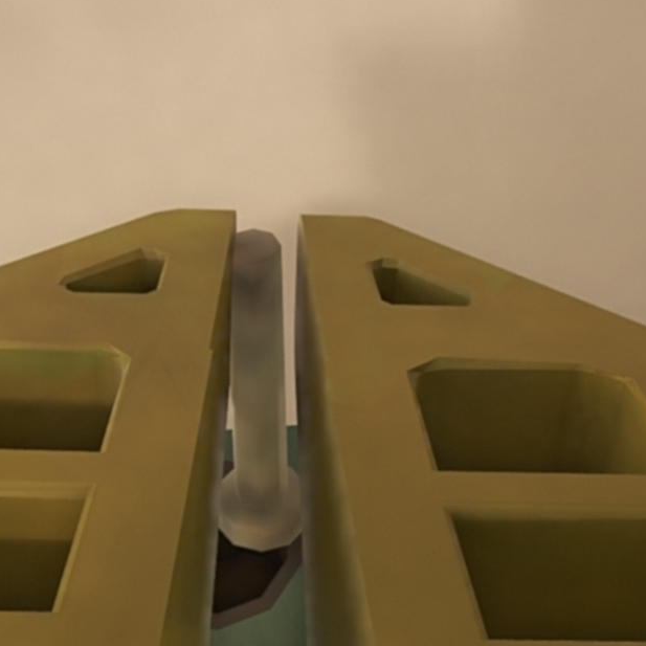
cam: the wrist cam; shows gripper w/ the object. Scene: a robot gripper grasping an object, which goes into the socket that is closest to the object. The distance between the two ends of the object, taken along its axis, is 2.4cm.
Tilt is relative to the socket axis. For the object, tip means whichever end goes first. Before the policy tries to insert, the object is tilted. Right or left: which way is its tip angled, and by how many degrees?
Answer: Left, 11 degrees
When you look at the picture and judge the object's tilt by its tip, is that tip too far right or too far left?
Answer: The tip is too far left.
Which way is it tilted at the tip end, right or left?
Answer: left
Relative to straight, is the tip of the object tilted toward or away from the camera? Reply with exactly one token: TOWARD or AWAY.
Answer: TOWARD
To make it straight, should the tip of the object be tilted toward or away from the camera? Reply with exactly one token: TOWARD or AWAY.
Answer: AWAY
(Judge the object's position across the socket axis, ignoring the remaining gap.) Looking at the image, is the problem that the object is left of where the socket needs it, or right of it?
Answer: It's right of it.
